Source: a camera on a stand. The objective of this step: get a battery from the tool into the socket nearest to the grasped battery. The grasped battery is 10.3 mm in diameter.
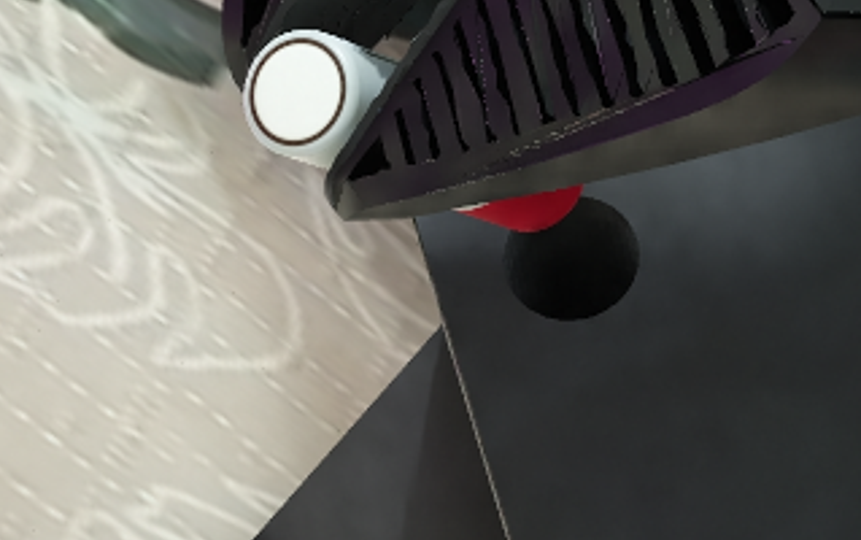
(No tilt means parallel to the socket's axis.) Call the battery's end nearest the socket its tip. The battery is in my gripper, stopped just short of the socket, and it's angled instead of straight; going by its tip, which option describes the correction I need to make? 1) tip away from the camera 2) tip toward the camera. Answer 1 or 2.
2
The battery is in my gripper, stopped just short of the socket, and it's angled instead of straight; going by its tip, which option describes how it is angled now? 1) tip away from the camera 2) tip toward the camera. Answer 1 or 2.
1
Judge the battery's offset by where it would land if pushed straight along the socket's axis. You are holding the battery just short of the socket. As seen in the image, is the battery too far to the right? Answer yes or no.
No
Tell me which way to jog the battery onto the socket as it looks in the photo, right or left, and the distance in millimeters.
Right, 1.0 millimeters
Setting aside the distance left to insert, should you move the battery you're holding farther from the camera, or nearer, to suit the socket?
Nearer
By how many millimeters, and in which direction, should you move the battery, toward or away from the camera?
1.5 mm toward the camera
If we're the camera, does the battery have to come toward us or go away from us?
toward us
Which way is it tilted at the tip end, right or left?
right
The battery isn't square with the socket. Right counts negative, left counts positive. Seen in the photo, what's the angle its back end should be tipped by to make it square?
-23°
